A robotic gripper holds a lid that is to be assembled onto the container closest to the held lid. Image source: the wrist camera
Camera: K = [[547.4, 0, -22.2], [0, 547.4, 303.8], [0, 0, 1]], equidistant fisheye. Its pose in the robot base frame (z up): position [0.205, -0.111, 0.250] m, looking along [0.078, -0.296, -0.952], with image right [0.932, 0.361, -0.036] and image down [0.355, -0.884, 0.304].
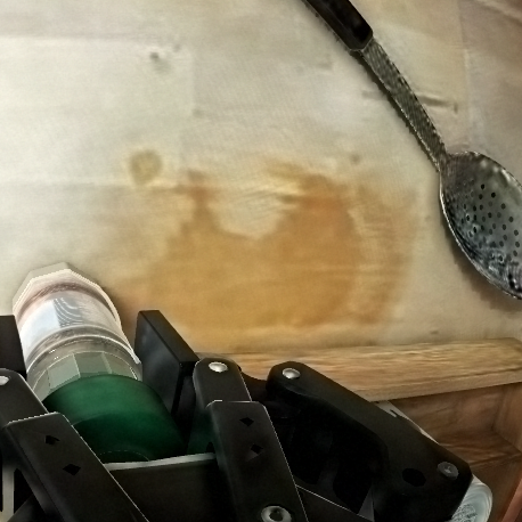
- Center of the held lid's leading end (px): x=96, y=435
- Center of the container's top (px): x=94, y=425
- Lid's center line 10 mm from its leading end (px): x=104, y=459
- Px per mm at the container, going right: 3.5
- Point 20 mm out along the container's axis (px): x=105, y=465
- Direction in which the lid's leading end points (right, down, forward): [-0.01, -0.44, 0.90]
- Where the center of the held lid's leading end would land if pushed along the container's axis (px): x=92, y=419
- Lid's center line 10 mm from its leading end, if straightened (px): x=102, y=455
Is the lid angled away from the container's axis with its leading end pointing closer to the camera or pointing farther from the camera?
Closer
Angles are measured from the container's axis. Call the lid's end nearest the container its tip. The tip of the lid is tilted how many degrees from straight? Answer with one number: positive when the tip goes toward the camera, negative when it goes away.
+9°
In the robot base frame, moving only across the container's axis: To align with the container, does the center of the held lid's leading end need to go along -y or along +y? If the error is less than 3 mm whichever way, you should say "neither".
neither
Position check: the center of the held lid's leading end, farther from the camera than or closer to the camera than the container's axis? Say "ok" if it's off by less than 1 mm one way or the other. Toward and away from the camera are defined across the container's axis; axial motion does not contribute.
Closer
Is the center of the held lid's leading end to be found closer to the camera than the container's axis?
Yes
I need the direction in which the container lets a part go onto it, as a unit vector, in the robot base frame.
[0.00, 0.00, -1.00]
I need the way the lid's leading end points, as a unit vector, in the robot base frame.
[-0.10, 0.12, -0.99]
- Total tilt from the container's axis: 9°
